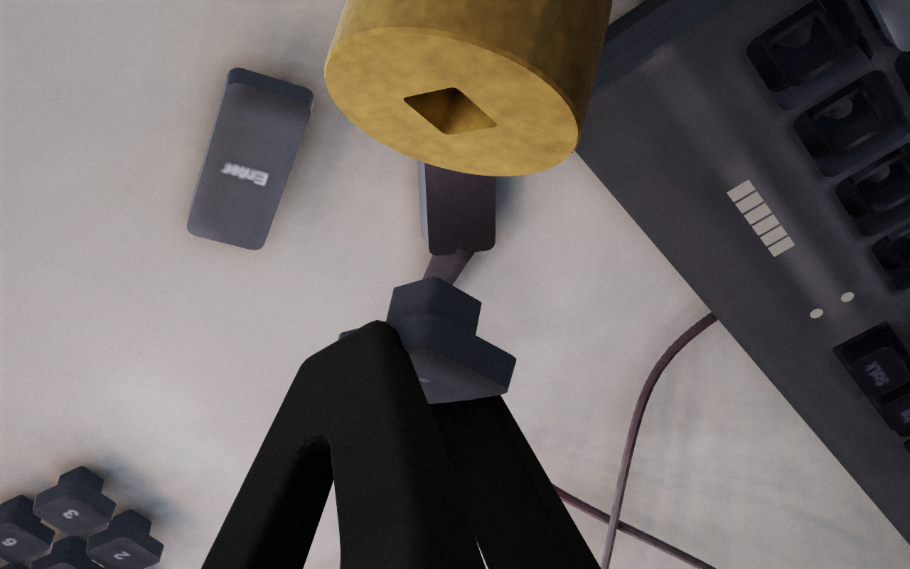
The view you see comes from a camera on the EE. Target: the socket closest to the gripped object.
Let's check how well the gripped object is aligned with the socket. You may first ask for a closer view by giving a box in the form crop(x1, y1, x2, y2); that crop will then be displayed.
crop(260, 0, 710, 450)
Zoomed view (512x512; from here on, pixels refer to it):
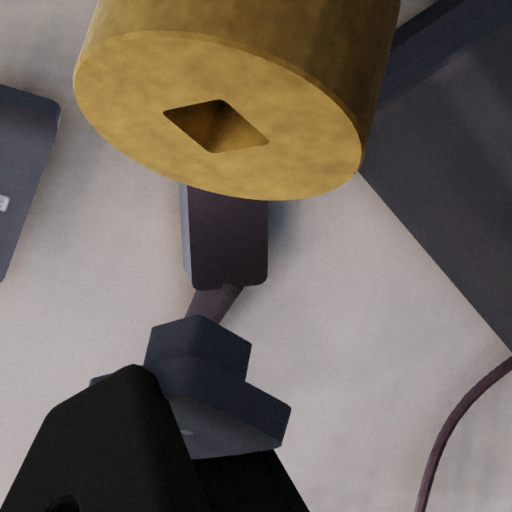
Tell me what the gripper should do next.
Tilt the gripped object's back end 3.2 degrees left and 5.2 degrees away from the camera, pivoting on its leading end. Twist it 8.3 degrees clockwise, as seen from its back end. Move the gripped object 4.9 mm left and 3.2 mm toward the camera. Then push it straight in.
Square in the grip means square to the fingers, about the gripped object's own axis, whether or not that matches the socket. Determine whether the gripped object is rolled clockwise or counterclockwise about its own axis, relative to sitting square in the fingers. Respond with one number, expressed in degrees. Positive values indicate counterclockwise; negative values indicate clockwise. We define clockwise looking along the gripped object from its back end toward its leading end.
2.5
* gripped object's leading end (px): (201, 336)
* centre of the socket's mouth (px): (216, 127)
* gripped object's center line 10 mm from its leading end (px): (184, 419)
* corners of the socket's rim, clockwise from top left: (159, 111), (222, 98), (272, 143), (210, 154)
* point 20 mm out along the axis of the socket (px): (170, 282)
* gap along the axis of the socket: 24.0 mm
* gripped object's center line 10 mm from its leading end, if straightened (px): (178, 420)
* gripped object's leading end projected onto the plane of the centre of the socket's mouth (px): (253, 151)
